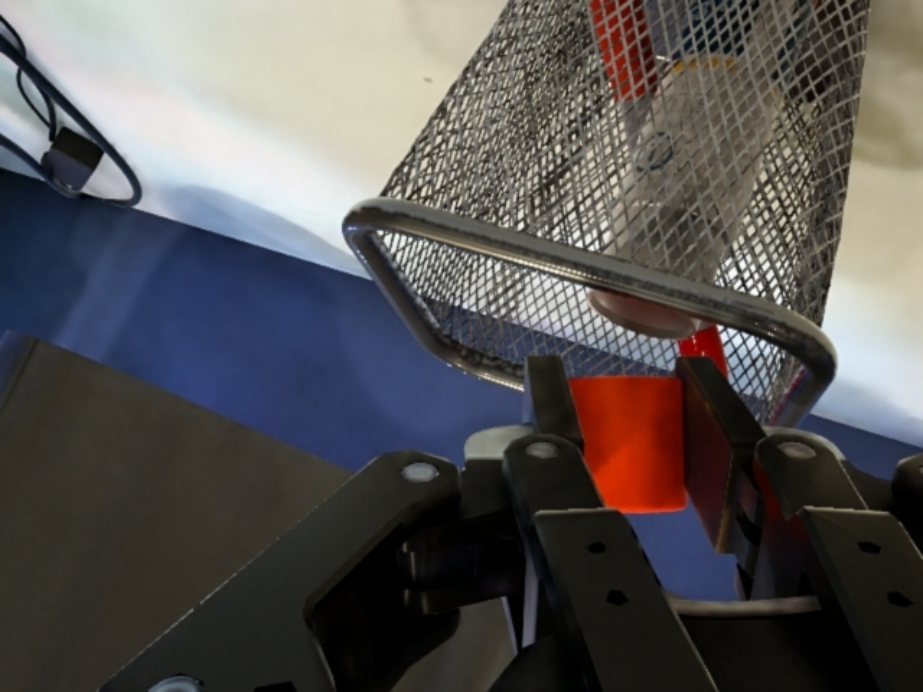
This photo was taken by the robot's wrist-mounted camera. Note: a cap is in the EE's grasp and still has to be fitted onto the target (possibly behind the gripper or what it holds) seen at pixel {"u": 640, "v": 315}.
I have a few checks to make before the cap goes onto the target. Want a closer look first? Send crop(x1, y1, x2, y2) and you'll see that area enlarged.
crop(540, 210, 840, 510)
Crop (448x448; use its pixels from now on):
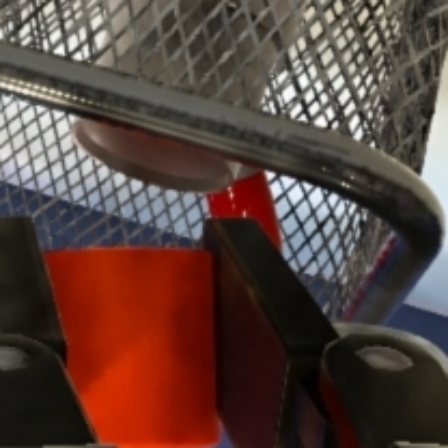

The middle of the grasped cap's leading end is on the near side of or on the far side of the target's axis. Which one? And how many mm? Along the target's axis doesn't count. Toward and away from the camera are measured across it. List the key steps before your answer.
Leading end at [112, 256], target at [150, 157]
Gap along the axis ≈ 15.2 mm
Pushed straight on, it lands at [148, 156]
Its miss has a component of 0.7 px to the near side
Scale that way ≈ 2.43 px/mm
Offset = 0.7 / 2.43 = 0.3 mm
Final answer: Near side, 0.3 mm

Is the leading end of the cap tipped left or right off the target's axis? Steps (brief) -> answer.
Leading end at [112, 256]
20 mm back along its center line: [117, 405]
If it were straight, that would be at [63, 393]
The difference has a component of 54.7 px right
At about 7.69 px/mm, that's 54.7 / 7.69 = 7.1 mm
Its rear end leans asin(7.1 / 20) = 21° that way, so its leading end points left
Final answer: Left

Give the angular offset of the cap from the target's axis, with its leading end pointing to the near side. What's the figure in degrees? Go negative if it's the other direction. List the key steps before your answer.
If it were straight, the cap would be seen about 75° from end-on
It's seen about 85° from end-on
Its rear end leans 85 - 75 = 10° to the far side, so its leading end points to the near side
Final answer: +10
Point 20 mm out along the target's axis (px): [102, 289]
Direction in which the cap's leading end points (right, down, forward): [0.00, -0.99, 0.13]
